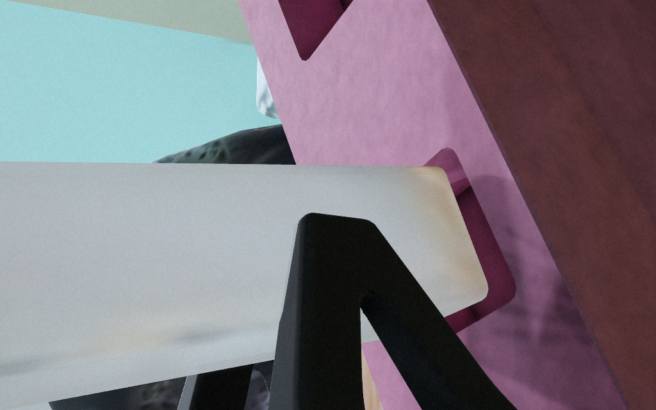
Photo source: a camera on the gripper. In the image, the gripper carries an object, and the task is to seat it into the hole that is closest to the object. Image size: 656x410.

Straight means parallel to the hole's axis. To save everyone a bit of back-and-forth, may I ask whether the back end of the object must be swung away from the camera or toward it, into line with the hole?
Away

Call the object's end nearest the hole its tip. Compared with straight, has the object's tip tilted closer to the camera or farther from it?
Farther from the camera.

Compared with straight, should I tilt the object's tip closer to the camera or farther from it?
Closer to the camera.

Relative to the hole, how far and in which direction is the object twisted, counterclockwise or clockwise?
It's twisted 5° clockwise.

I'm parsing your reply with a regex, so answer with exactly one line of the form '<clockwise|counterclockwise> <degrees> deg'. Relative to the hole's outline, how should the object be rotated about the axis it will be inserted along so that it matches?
counterclockwise 5 deg

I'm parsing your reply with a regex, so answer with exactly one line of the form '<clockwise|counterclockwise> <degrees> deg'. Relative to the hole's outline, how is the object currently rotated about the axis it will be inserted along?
clockwise 5 deg
